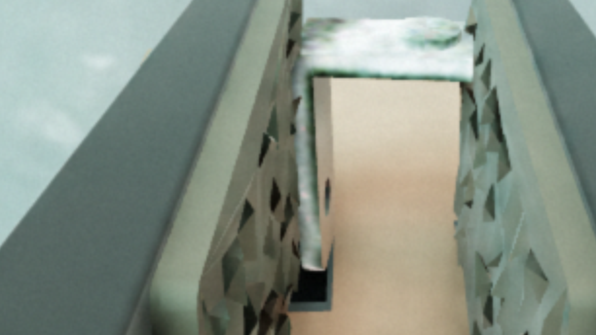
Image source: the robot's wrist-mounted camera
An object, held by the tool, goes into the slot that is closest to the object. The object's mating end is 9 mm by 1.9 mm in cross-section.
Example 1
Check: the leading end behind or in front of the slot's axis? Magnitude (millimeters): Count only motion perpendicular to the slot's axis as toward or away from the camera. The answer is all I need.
0.1 mm behind
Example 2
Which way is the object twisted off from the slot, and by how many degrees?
Clockwise, 7.0°
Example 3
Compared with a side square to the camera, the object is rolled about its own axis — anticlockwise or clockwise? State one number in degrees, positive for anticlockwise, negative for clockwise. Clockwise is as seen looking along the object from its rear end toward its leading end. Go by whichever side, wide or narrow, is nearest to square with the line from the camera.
-10.5
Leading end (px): [320, 251]
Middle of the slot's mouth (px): [304, 265]
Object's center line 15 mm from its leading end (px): [313, 111]
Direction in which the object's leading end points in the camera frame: [-0.01, 0.88, 0.48]
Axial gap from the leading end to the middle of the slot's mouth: 1.4 mm
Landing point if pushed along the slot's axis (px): [320, 263]
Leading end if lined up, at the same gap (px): [303, 253]
